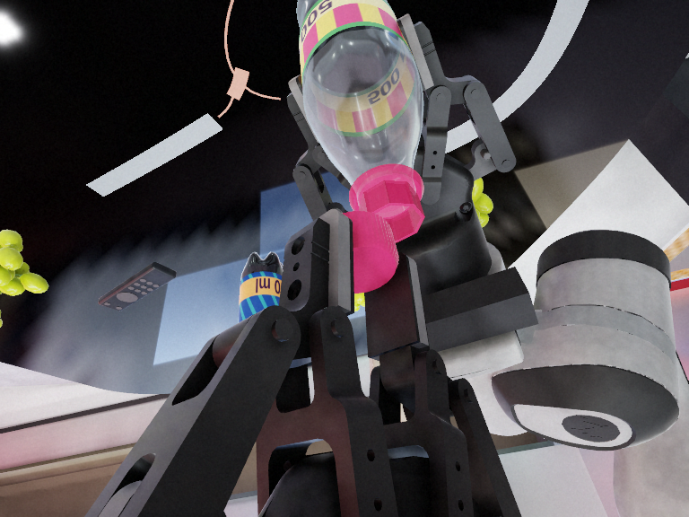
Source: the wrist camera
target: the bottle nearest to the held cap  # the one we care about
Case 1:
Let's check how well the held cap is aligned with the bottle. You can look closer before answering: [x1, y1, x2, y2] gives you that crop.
[250, 160, 460, 370]
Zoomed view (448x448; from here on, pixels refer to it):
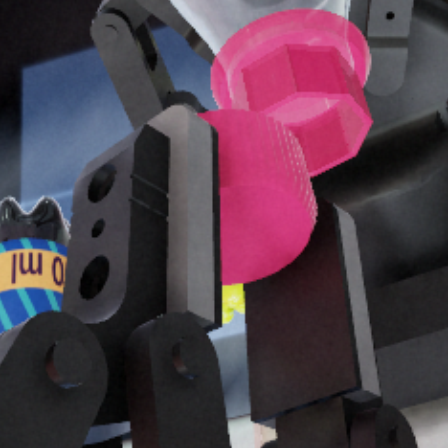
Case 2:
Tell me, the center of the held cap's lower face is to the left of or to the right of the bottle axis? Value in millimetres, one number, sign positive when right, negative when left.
-16.7
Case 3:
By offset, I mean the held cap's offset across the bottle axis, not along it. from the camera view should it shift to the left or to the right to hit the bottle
to the right
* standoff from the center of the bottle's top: 5.6 mm
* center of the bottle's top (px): [306, 137]
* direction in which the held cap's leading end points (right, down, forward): [-0.11, -0.76, 0.64]
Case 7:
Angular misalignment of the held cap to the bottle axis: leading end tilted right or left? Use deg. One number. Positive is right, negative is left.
-1
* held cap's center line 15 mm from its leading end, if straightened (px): [231, 238]
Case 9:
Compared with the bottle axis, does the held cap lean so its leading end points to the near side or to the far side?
far side
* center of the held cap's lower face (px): [220, 170]
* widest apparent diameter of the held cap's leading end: 167 px
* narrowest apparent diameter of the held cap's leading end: 113 px
